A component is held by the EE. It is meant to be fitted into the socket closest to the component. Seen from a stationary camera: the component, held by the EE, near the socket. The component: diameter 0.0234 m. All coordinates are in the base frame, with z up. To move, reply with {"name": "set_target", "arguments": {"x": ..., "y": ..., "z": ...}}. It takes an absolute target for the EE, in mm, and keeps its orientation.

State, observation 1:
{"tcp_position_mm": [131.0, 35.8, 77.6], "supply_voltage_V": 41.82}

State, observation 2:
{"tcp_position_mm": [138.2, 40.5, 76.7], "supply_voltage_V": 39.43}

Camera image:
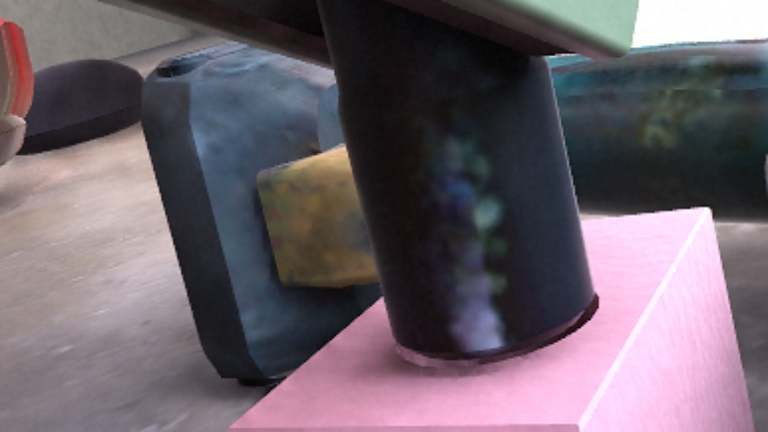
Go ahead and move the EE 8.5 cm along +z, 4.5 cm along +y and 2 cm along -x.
{"name": "set_target", "arguments": {"x": 118.2, "y": 85.5, "z": 161.7}}
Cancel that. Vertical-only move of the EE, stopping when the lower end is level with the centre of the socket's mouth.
{"name": "set_target", "arguments": {"x": 138.2, "y": 40.5, "z": 75.5}}
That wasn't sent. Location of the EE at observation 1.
[131.0, 35.8, 77.6]
